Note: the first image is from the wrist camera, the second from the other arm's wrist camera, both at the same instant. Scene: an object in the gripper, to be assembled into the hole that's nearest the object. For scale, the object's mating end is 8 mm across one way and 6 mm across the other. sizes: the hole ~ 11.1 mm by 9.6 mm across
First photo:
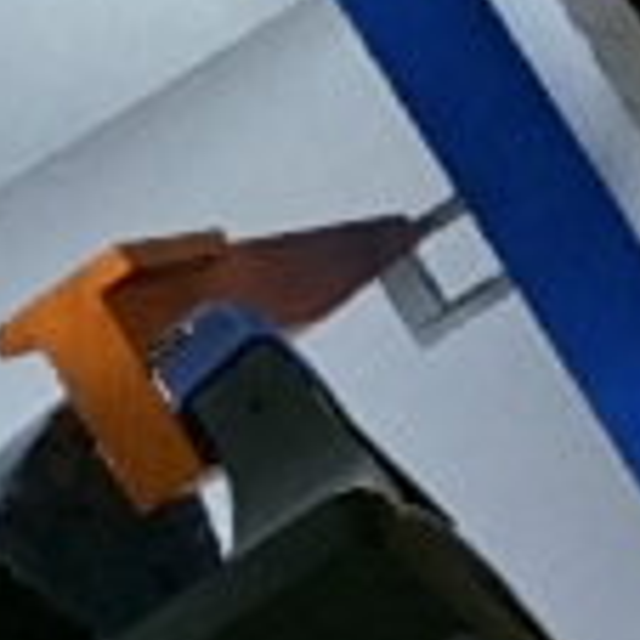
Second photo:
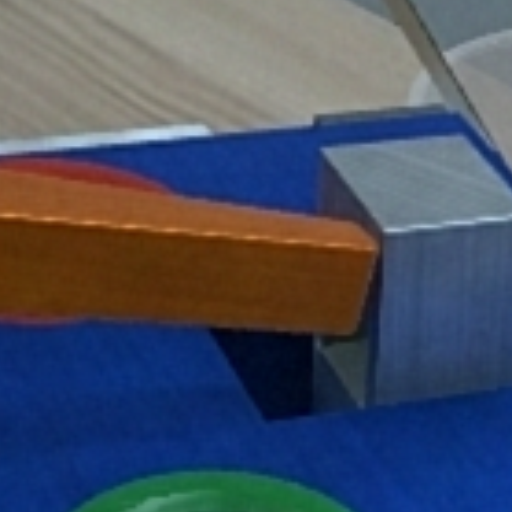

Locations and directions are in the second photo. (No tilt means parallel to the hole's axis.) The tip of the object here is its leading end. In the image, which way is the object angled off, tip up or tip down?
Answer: Tip down

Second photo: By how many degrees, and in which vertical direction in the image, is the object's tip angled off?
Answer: 9° down

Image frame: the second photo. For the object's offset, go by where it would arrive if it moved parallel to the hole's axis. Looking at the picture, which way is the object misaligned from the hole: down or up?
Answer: Up

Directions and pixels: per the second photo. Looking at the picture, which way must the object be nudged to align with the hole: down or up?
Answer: Down

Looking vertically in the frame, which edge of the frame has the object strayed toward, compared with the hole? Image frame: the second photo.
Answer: The top edge

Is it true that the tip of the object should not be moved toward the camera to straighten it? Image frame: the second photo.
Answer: No

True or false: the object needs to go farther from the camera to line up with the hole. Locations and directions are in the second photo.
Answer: True

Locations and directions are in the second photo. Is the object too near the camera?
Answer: Yes
